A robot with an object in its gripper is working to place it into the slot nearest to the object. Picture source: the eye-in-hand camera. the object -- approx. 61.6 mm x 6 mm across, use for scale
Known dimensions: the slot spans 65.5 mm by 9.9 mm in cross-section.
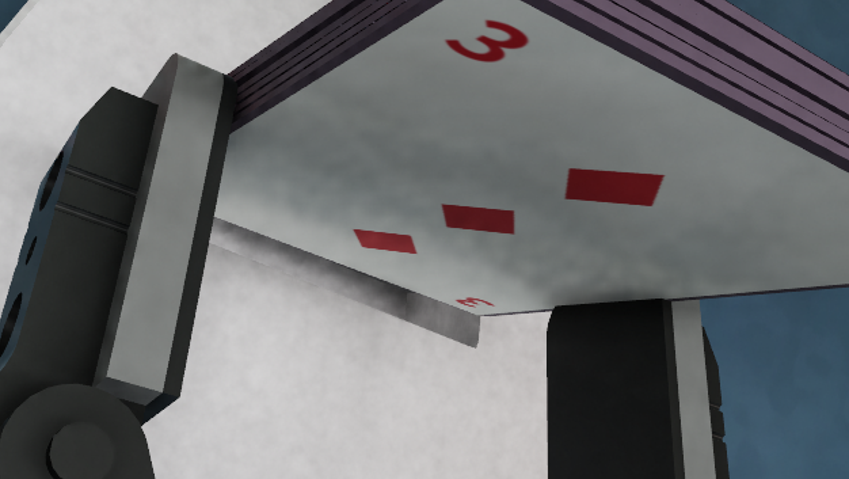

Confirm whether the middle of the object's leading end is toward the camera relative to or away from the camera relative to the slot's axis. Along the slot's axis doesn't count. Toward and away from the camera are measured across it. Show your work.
Leading end at (319, 237), slot at (323, 256)
Gap along the axis ≈ 15.8 mm
Pushed straight in, it lands at (286, 241)
Its miss has a component of 34.8 px toward the camera
Scale that way ≈ 5.67 px/mm
Offset = 34.8 / 5.67 = 6.1 mm
So: Toward
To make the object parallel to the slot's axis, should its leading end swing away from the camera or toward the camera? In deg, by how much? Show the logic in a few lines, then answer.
If it were straight, the object would be seen about 20° from end-on
It's seen about 25° from end-on
Its rear end leans 25 - 20 = 5° away from the camera, so its leading end points toward the camera
So: Away, 5 degrees
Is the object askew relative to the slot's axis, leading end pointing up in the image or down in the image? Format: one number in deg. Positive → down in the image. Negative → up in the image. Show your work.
Leading end at (319, 237)
50 mm back along its center line: (508, 186)
If it were straight, that would be at (480, 214)
The difference has a component of 24.8 px up in the image
At about 9.28 px/mm, that's 24.8 / 9.28 = 2.7 mm
Its rear end leans asin(2.7 / 50) = 3° that way, so its leading end points down in the image
So: 3
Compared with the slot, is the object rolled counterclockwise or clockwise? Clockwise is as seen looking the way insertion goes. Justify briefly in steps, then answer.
Across its leading end, its midline runs from (314, 255) to (324, 218)
Matched to the slot, that would run from (313, 255) to (325, 218)
So it's rolled about 2° counterclockwise
So: Counterclockwise
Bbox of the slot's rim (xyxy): [143, 152, 480, 348]
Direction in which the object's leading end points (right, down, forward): [-0.45, 0.11, 0.89]
